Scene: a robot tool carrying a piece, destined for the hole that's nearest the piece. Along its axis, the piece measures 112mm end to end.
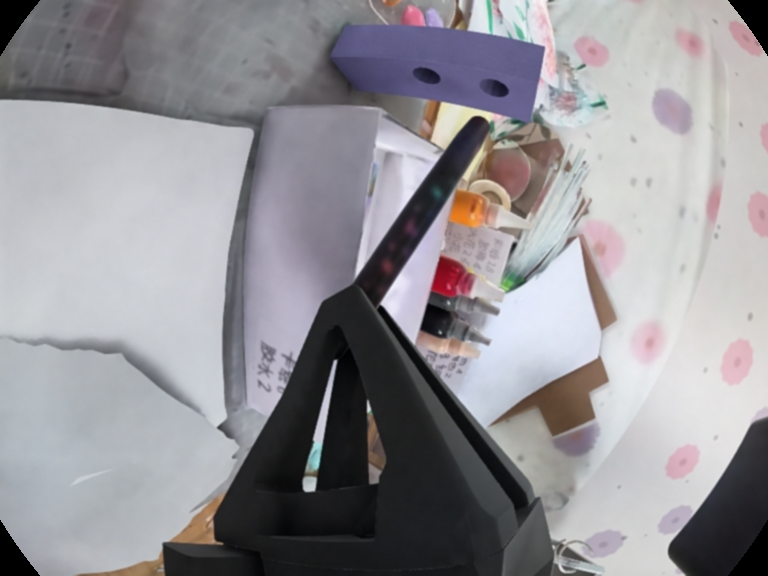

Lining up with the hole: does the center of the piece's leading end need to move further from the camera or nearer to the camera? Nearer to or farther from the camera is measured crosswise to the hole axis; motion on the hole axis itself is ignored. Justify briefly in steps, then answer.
Leading end at (482, 121), hole at (493, 88)
Gap along the axis ≈ 21.7 mm
Pushed straight in, it lands at (493, 83)
Its miss has a component of 4.6 px nearer to the camera
Scale that way ≈ 1.18 px/mm
Offset = 4.6 / 1.18 = 3.9 mm
Answer: Further

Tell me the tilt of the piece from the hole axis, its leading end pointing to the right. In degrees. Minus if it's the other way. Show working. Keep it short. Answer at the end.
Leading end at (482, 121)
50 mm back along its center line: (422, 208)
If it were straight, that would be at (448, 230)
The difference has a component of 29.0 px to the left
At about 2.67 px/mm, that's 29.0 / 2.67 = 10.9 mm
Its rear end leans asin(10.9 / 50) = 13° that way, so its leading end points to the right
Answer: 13

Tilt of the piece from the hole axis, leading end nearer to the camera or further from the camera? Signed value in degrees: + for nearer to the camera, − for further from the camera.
-15

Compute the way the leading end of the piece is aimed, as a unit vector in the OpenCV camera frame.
[0.55, -0.83, 0.10]

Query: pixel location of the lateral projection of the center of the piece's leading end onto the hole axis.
(483, 125)
